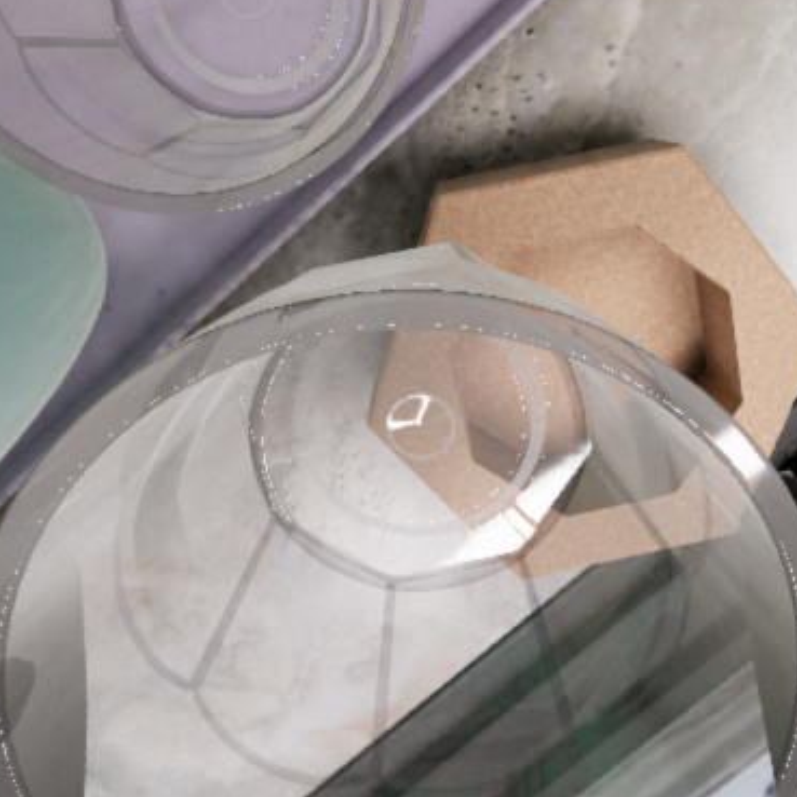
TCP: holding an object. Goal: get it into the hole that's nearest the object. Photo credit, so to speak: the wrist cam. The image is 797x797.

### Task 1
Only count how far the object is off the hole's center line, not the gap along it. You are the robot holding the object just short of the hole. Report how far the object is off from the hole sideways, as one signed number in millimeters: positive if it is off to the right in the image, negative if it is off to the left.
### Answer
-37.8 mm
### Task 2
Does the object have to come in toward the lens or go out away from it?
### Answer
out
